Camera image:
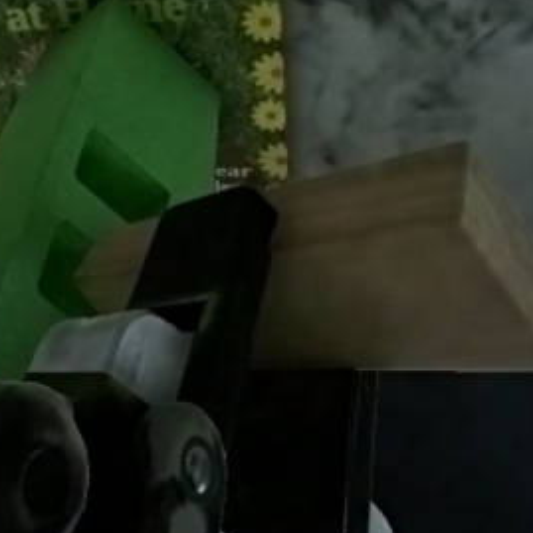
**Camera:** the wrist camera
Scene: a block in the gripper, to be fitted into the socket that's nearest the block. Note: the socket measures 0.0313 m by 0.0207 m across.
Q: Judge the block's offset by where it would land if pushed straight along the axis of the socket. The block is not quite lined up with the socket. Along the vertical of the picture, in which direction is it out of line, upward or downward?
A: Downward
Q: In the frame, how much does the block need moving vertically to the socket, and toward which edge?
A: 3.0 mm, toward the top edge
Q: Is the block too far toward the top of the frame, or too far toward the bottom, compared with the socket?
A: Too far toward the bottom
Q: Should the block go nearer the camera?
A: No
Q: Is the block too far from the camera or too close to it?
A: Too close to the camera, by 1.0 mm.
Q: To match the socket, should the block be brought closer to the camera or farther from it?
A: Farther
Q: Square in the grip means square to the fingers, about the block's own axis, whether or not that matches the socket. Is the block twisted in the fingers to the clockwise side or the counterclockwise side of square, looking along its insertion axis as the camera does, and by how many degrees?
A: the clockwise side, 10.9 degrees
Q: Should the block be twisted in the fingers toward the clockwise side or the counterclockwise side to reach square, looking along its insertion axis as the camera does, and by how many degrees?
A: the counterclockwise side, 10.9 degrees
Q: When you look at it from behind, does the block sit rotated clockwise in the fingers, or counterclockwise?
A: clockwise
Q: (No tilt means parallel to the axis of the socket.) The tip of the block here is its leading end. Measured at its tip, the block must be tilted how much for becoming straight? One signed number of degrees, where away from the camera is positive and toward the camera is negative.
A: -9.3°
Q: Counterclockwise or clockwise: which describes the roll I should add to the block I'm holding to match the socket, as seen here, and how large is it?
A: Counterclockwise, 12.0°.
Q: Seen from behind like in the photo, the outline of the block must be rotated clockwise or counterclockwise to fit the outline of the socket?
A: counterclockwise
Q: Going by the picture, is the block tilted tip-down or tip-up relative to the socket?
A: tip-up
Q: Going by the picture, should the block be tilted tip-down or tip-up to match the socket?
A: tip-down
